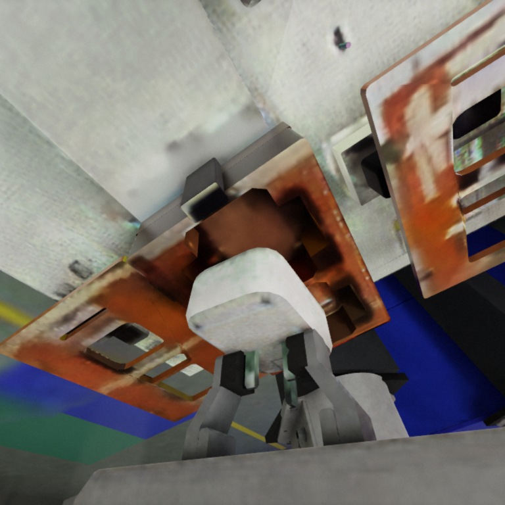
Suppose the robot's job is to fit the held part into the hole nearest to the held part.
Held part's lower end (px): [263, 296]
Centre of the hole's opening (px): [256, 257]
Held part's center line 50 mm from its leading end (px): [265, 382]
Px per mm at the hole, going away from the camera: 1.2
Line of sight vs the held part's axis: 52.7°
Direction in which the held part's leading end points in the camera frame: [0.01, -0.68, 0.73]
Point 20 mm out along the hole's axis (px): [261, 276]
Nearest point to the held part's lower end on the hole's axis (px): [263, 284]
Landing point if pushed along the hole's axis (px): [256, 268]
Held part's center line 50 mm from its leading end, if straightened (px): [282, 375]
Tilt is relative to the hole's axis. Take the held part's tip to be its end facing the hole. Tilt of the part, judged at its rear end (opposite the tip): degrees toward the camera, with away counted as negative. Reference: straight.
-5.7°
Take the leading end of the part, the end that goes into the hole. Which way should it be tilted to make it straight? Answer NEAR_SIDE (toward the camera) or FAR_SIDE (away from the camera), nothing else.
FAR_SIDE
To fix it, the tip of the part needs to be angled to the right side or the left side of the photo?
It needs to be angled to the left side.
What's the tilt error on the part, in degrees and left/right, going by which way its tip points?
9.9° right
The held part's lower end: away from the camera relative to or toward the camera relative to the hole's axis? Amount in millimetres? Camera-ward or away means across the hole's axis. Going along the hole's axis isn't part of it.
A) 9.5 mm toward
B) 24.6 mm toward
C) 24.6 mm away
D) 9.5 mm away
D
